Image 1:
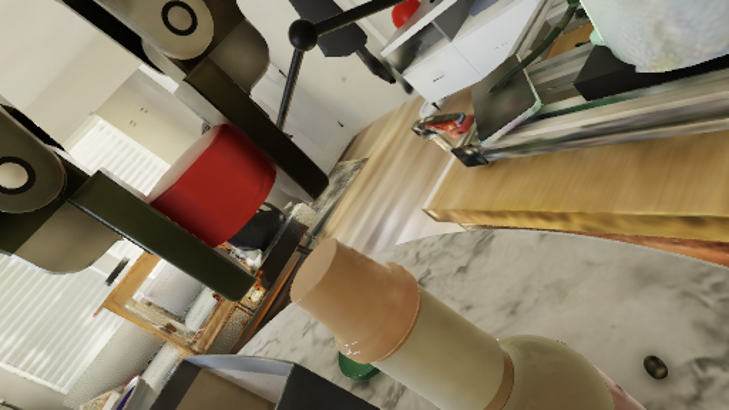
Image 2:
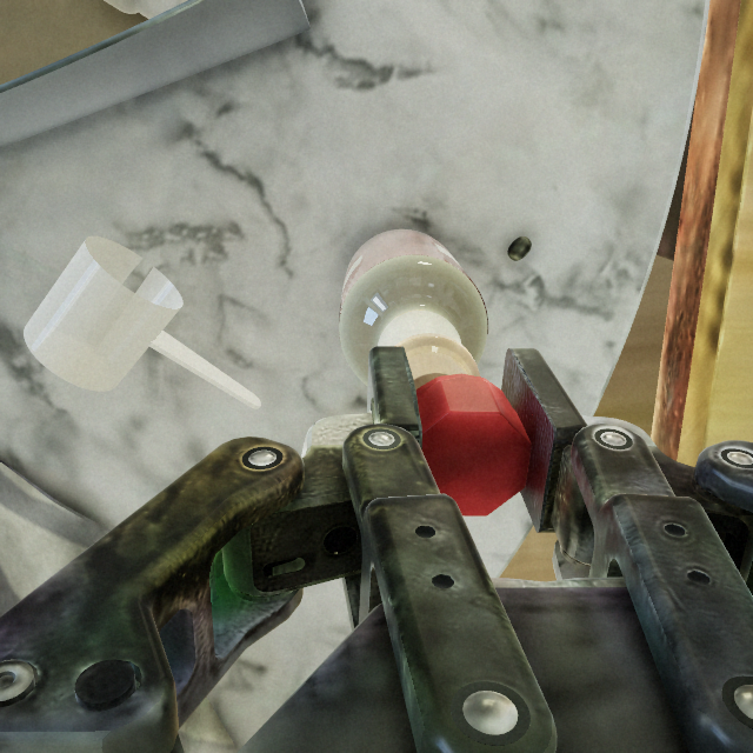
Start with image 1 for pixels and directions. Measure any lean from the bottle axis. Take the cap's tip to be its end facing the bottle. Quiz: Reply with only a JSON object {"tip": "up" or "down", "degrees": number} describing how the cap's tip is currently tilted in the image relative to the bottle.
{"tip": "down", "degrees": 4}
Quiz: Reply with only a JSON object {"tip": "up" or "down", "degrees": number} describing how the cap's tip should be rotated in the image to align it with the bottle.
{"tip": "up", "degrees": 4}
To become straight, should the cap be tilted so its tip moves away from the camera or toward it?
It should be tilted so its tip moves toward the camera.
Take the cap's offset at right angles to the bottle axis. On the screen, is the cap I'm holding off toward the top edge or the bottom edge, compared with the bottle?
top
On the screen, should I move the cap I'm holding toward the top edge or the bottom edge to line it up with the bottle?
bottom
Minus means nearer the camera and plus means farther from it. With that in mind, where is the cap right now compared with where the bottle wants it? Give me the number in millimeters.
+4 mm
